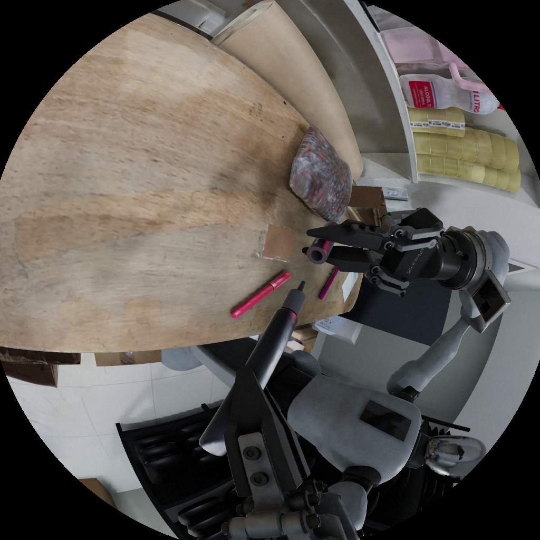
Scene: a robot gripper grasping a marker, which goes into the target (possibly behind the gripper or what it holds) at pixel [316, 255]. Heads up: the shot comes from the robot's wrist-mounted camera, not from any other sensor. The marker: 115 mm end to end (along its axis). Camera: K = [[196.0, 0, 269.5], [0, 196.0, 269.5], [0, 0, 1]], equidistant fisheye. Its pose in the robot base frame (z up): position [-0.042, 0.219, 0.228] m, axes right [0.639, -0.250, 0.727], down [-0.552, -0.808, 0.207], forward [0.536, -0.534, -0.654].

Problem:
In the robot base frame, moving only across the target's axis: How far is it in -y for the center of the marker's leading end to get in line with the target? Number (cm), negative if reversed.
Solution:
-0.83

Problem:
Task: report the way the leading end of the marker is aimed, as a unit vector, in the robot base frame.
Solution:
[0.97, 0.09, -0.22]

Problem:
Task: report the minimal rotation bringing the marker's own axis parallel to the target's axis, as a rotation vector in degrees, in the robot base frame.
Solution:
[-1, -1, -5]

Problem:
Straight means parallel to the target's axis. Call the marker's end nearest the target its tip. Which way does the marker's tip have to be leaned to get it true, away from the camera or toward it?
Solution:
Away

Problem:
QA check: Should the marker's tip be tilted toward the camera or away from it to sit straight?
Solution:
The tip should be tilted 4° away from the camera.

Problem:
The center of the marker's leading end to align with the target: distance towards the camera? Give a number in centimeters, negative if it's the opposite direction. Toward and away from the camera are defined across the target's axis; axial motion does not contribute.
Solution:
0.90

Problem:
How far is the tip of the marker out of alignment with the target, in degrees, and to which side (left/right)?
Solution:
4 degrees, left

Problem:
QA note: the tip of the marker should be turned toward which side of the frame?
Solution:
Right

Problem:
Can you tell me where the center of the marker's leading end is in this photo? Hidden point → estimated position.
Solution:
(303, 281)

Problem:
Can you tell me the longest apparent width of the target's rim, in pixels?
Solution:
12 px

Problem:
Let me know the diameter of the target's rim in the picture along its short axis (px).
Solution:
10 px

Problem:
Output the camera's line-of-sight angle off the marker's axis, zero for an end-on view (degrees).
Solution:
50°

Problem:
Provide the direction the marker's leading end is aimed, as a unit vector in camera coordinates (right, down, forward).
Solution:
[0.44, -0.65, 0.62]

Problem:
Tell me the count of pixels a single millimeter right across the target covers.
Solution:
1.4

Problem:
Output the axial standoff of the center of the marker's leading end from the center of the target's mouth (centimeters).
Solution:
2.05 cm

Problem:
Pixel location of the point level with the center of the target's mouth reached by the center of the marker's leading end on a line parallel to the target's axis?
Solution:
(313, 264)

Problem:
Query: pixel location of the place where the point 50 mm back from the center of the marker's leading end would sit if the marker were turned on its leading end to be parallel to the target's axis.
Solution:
(267, 340)
